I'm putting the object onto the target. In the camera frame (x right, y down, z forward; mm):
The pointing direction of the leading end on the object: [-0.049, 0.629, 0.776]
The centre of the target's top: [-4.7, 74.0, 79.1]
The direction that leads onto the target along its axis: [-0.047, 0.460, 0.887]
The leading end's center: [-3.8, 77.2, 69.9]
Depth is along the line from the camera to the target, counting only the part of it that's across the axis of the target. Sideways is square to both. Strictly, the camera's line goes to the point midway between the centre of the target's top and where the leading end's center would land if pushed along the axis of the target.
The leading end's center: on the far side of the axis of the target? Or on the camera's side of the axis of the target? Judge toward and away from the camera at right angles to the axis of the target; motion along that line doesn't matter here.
Far side

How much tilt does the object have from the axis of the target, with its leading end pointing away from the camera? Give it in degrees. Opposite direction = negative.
12

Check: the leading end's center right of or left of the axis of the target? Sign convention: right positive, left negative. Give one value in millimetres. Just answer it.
1
